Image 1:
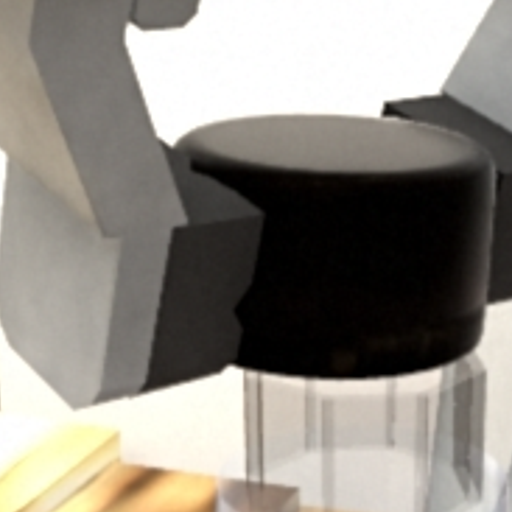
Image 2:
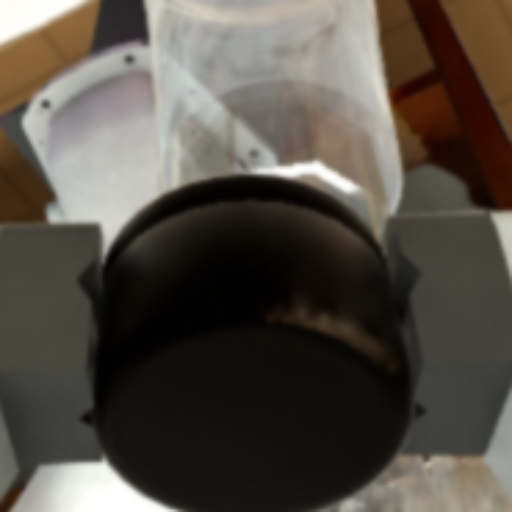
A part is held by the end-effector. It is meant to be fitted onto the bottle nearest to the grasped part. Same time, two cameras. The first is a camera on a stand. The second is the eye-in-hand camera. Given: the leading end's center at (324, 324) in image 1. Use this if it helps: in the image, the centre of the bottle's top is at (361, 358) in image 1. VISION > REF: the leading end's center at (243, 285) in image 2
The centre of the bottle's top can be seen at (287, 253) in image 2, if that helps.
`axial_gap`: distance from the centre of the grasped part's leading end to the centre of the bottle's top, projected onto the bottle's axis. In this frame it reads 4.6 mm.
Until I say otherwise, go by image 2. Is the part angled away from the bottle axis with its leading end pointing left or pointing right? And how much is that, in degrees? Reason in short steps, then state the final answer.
Leading end at (243, 285)
10 mm back along its center line: (248, 360)
If it were straight, that would be at (247, 356)
The difference has a component of 1.1 px right
At about 10.37 px/mm, that's 1.1 / 10.37 = 0.1 mm
Its back end leans asin(0.1 / 10) = 1° that way, so its leading end points left
Final answer: left, 1°

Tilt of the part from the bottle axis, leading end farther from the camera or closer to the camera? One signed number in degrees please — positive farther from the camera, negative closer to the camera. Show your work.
Leading end at (243, 285)
10 mm back along its center line: (248, 360)
If it were straight, that would be at (247, 356)
The difference has a component of 3.9 px farther from the camera
At about 7.82 px/mm, that's 3.9 / 7.82 = 0.5 mm
Its back end leans asin(0.5 / 10) = 3° that way, so its leading end points closer to the camera
Final answer: -3

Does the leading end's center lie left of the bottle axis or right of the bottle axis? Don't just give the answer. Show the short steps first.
Leading end at (243, 285), bottle at (287, 253)
Gap along the axis ≈ 4.6 mm
Pushed straight on, it lands at (241, 256)
Its miss has a component of 45.6 px left
Scale that way ≈ 9.15 px/mm
Offset = 45.6 / 9.15 = 5.0 mm
Final answer: left

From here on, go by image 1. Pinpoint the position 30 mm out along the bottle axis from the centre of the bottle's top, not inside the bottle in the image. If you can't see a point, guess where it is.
(364, 51)

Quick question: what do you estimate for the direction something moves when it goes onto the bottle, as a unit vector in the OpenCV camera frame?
[-0.02, 0.95, 0.32]

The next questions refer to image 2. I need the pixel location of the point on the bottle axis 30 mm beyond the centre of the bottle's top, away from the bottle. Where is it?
(315, 492)

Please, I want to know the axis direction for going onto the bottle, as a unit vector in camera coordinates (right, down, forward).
[0.01, -0.43, 0.91]

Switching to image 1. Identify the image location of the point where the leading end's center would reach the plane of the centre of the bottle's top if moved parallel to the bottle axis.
(324, 370)
